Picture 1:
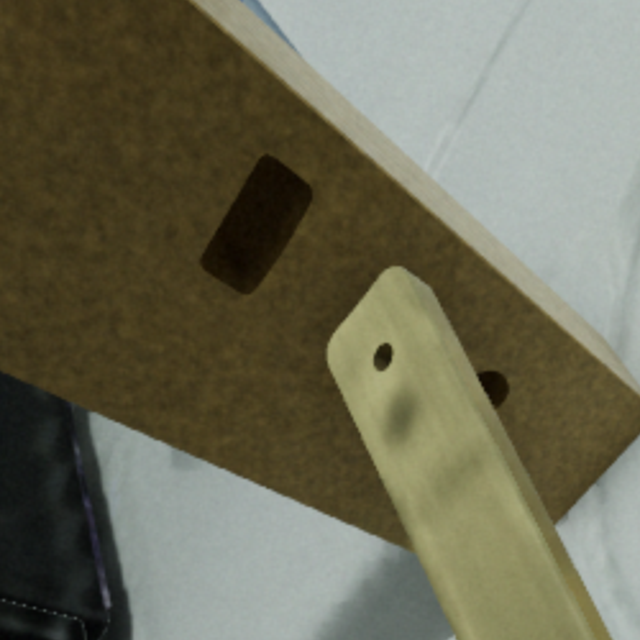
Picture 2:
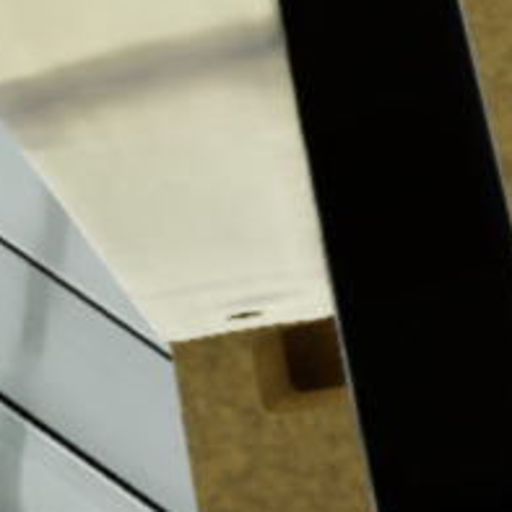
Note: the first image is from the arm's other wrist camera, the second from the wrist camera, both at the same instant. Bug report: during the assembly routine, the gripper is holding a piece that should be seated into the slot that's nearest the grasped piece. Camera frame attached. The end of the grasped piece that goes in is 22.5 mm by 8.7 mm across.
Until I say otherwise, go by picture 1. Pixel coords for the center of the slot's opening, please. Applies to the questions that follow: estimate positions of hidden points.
[257, 229]
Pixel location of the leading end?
[373, 311]
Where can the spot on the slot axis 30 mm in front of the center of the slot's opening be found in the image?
[294, 313]
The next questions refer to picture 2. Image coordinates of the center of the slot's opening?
[348, 358]
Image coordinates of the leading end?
[246, 296]
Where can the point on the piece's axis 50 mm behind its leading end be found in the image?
[220, 232]
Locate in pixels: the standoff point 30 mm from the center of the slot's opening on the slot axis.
[327, 375]
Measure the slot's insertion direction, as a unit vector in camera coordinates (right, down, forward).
[0.11, 0.14, 0.98]
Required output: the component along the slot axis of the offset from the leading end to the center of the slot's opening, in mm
29.8 mm
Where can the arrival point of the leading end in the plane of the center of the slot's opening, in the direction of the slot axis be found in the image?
[274, 287]
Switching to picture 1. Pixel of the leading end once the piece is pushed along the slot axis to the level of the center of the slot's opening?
[331, 231]
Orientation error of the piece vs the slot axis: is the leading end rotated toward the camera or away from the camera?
Toward
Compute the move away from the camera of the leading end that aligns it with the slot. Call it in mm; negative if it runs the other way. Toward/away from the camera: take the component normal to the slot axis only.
-5.0
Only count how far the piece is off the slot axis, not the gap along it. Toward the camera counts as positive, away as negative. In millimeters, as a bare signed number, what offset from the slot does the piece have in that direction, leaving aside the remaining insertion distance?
-5.0
